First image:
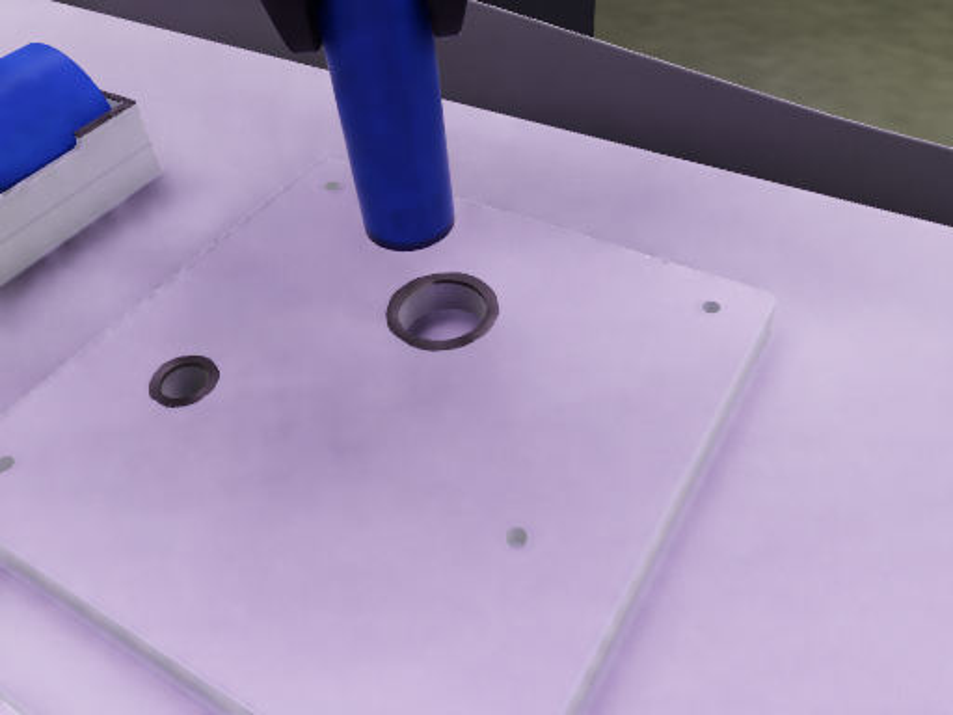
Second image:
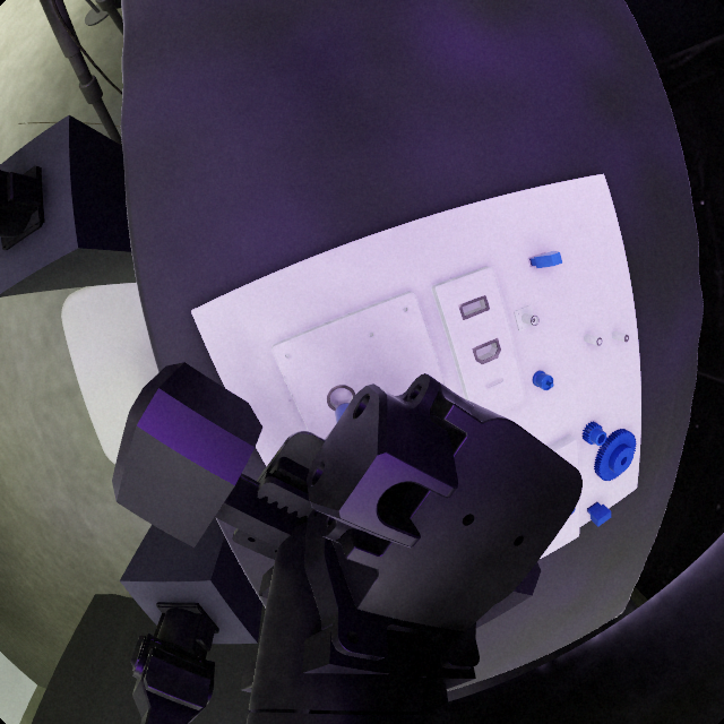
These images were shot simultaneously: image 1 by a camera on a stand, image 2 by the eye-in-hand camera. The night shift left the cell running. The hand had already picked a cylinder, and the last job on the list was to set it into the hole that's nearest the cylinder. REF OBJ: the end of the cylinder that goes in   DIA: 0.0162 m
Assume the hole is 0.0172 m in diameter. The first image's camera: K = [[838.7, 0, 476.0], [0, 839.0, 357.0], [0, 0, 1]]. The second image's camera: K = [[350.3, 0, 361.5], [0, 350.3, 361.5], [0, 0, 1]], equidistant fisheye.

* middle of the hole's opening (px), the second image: [341, 399]
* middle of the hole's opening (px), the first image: [442, 308]
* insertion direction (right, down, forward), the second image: [-0.11, -0.24, 0.97]
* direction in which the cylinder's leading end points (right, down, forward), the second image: [-0.15, -0.19, 0.97]
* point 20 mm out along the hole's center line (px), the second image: [343, 409]

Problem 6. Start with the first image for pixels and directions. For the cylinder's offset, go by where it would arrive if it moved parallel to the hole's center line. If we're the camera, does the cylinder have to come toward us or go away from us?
toward us

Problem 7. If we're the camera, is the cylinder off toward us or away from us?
away from us
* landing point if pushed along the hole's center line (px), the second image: [344, 403]
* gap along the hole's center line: 20 mm
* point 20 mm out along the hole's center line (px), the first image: [432, 224]
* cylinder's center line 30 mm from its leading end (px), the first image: [384, 69]

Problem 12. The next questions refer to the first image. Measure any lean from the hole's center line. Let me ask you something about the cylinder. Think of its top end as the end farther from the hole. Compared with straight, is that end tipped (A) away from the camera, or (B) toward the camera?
B

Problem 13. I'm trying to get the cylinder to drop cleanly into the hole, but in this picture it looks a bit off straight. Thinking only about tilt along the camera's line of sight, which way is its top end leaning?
Toward the camera
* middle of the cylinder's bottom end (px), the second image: [346, 413]
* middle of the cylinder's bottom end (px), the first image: [410, 222]
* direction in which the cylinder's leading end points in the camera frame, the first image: [0.07, 0.64, 0.76]
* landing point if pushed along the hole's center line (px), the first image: [422, 304]
